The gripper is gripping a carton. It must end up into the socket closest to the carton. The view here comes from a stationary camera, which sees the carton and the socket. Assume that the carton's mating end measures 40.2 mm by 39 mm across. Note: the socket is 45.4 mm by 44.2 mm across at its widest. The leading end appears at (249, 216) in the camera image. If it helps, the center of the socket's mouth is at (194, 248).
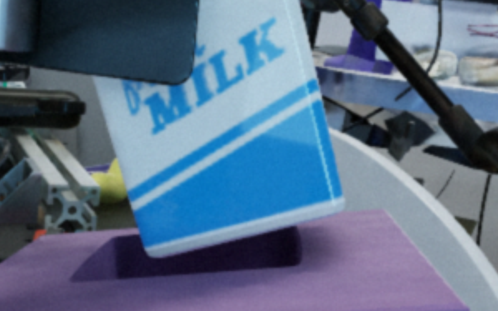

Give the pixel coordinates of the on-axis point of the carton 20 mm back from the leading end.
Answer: (224, 123)

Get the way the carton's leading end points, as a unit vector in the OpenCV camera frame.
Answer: [0.26, 0.95, 0.19]

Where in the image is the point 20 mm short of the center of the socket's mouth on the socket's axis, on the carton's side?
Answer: (184, 154)

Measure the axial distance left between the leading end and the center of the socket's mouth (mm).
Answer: 6.1 mm

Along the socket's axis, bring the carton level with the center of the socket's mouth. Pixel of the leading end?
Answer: (252, 244)

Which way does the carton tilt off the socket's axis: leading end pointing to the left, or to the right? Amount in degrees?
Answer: right, 10 degrees

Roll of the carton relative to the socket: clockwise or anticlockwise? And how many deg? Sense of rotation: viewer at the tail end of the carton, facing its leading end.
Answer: clockwise, 1 degree

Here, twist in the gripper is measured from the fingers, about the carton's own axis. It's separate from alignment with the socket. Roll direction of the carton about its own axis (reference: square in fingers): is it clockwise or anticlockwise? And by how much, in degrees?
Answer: clockwise, 5 degrees

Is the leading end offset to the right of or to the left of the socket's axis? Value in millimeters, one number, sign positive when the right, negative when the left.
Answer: 12.2

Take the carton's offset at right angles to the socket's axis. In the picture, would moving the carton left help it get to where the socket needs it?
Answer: Yes

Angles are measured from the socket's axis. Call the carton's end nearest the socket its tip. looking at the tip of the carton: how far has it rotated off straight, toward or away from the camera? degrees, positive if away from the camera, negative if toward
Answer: +2°
